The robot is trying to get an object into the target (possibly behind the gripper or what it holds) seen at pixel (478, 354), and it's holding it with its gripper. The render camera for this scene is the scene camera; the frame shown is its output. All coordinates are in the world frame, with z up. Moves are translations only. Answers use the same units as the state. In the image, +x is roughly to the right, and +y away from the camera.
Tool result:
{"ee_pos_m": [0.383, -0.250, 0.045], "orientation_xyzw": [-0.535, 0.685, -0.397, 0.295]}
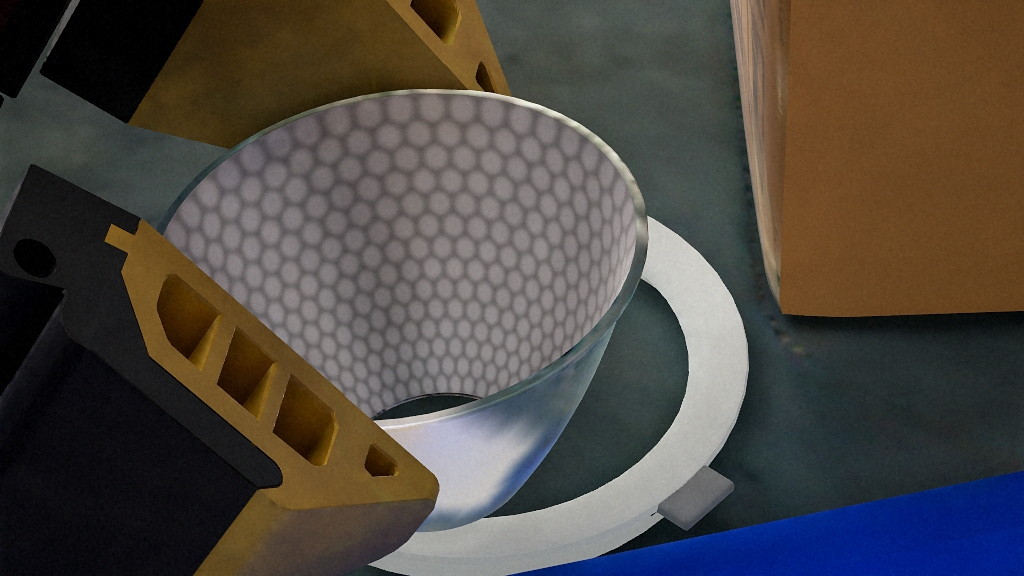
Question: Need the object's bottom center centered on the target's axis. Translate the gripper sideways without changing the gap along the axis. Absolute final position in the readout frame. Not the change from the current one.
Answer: [0.392, -0.222, 0.045]
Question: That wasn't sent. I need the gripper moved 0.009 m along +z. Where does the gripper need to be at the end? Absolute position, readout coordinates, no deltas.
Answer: [0.383, -0.250, 0.054]
